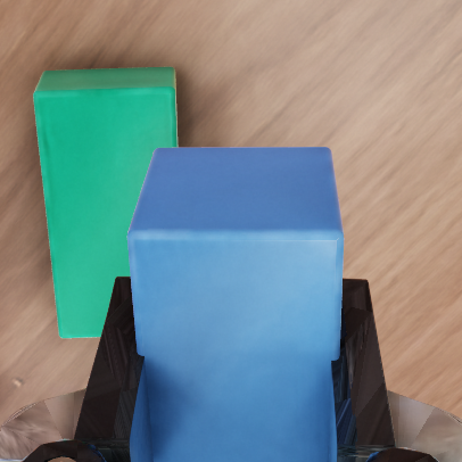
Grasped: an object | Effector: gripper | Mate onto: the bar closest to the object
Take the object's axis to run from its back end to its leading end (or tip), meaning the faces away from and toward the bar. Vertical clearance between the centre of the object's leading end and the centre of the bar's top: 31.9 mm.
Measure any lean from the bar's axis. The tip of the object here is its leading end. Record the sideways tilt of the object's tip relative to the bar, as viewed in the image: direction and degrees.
Right, 6°
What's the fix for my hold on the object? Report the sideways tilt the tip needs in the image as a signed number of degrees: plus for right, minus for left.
-6°
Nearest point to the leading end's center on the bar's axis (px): (101, 311)
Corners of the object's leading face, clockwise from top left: (153, 145), (331, 144), (323, 427), (172, 423)
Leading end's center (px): (245, 297)
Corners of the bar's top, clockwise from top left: (29, 91), (176, 87), (185, 336), (58, 341)
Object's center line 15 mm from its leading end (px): (242, 350)
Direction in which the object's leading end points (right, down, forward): [0.07, -0.42, 0.90]
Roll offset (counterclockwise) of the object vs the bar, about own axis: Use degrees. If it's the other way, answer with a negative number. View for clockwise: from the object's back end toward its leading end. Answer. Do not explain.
1
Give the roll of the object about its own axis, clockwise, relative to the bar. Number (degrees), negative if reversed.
-1
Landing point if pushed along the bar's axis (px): (233, 210)
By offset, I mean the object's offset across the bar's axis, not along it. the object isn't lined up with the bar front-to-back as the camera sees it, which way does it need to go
back, away from the camera
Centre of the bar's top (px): (112, 223)
